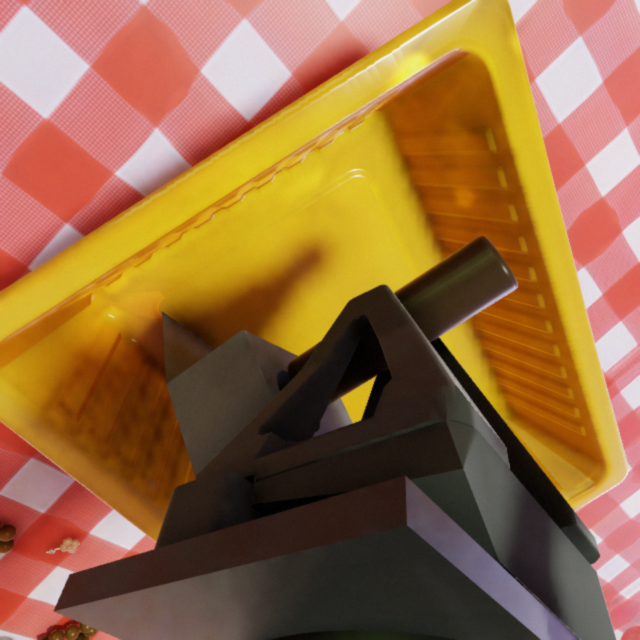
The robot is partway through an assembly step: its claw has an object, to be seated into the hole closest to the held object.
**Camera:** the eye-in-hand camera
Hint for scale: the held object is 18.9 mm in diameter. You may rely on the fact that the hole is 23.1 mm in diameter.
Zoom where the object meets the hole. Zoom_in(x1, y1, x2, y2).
zoom_in(200, 240, 470, 510)
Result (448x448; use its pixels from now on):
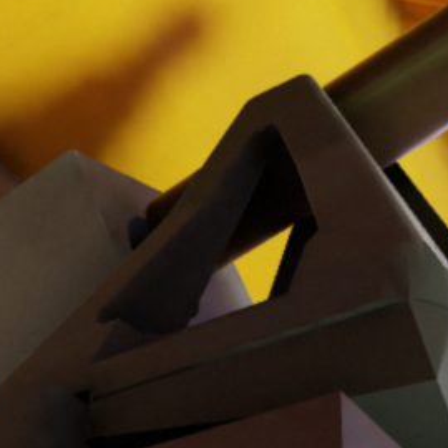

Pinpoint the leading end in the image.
(172, 243)

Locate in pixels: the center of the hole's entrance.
(164, 266)

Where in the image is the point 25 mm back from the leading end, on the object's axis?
(274, 177)

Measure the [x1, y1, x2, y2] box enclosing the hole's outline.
[127, 216, 199, 318]

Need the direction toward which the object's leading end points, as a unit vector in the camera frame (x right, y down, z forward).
[-0.80, 0.54, 0.27]

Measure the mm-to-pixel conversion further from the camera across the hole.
1.8

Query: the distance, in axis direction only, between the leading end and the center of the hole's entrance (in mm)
3 mm

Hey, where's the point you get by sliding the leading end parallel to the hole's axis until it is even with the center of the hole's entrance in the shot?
(159, 251)

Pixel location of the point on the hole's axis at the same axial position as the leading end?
(177, 257)

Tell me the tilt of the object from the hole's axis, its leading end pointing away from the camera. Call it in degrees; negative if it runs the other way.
2

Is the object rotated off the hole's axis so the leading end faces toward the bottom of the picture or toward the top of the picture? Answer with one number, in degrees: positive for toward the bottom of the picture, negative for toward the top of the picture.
-1

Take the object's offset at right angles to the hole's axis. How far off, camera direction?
2 mm too far from the camera.

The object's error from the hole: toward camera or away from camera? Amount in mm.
Away from camera, 2 mm.

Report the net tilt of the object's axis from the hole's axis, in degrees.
2°
